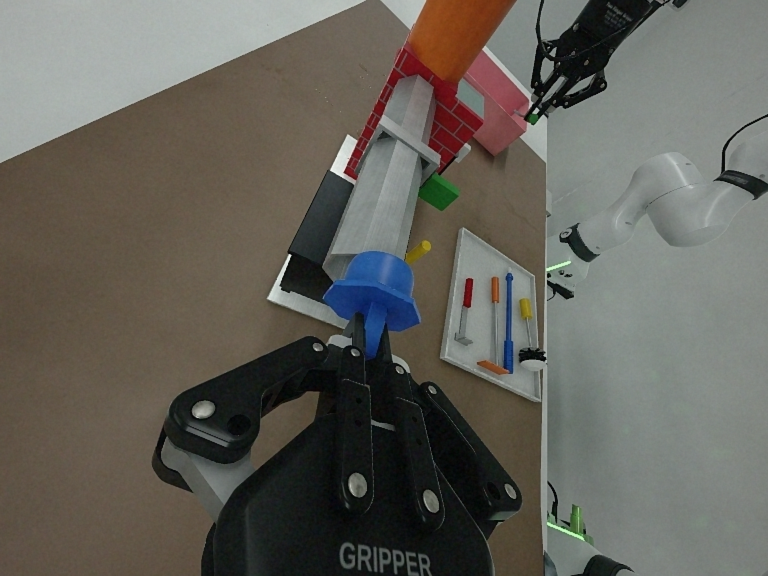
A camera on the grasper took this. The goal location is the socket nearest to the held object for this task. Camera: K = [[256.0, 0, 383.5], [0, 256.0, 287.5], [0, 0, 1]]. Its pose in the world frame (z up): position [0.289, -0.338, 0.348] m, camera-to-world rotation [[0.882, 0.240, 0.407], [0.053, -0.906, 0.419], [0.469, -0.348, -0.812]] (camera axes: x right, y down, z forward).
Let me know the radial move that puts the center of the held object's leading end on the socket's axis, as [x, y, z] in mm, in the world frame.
[-8.2, 1.4, -22.5]
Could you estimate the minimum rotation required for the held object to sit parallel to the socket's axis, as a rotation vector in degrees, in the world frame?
[1, 0, 1]
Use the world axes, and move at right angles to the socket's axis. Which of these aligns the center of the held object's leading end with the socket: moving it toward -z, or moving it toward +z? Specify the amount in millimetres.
-z, 22.5 mm
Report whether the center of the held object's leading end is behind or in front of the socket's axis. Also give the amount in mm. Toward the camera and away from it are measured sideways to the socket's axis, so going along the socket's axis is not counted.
in front, 18.9 mm
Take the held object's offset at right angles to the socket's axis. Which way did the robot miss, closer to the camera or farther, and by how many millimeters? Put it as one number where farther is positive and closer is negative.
-18.9 mm
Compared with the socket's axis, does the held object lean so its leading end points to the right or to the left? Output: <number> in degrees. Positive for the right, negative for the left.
1
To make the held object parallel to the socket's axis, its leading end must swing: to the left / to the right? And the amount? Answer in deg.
left, 1°
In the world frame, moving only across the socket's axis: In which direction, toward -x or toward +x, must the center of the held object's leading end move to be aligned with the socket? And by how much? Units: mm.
-x, 8.2 mm
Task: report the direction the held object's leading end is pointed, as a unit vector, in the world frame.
[0.19, 0.98, -0.01]
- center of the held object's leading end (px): (382, 271)
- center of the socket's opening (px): (360, 276)
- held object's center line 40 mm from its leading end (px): (368, 320)
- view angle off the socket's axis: 60°
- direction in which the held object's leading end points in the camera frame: [0.22, -0.84, 0.50]
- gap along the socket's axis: 1.2 mm
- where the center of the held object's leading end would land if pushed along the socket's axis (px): (382, 269)
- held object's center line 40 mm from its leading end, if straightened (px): (369, 321)
